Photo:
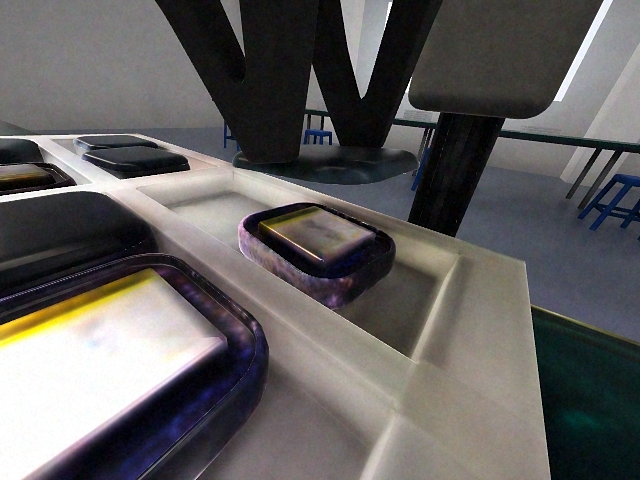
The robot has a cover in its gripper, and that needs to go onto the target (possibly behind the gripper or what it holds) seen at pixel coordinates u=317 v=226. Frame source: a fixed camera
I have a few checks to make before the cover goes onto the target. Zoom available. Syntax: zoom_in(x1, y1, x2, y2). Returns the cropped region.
zoom_in(170, 70, 450, 350)
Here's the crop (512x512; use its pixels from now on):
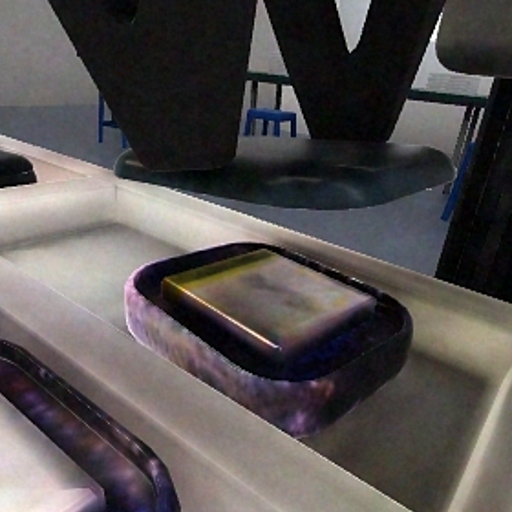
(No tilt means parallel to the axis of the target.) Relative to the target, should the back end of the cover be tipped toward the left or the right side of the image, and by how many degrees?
Toward the right side, 5 degrees
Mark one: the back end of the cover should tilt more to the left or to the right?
right
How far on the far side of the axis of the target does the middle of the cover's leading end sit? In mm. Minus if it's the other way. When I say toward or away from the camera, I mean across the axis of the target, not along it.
0.1
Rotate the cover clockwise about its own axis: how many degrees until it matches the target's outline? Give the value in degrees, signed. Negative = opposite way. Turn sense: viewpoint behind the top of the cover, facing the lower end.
3
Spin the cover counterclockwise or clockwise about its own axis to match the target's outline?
clockwise
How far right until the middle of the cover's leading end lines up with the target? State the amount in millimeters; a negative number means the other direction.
-0.1
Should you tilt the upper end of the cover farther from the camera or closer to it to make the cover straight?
closer
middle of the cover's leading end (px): [280, 173]
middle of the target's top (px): [270, 285]
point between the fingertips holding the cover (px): [285, 157]
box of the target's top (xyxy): [157, 244, 381, 350]
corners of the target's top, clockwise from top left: [157, 275], [264, 244], [381, 294], [279, 350]
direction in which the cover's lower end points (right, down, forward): [0.00, 0.90, 0.44]
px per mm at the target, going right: 5.6
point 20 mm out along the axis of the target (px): [280, 169]
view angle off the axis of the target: 64°
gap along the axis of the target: 19.4 mm
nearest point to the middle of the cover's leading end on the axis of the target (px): [280, 173]
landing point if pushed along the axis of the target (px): [270, 285]
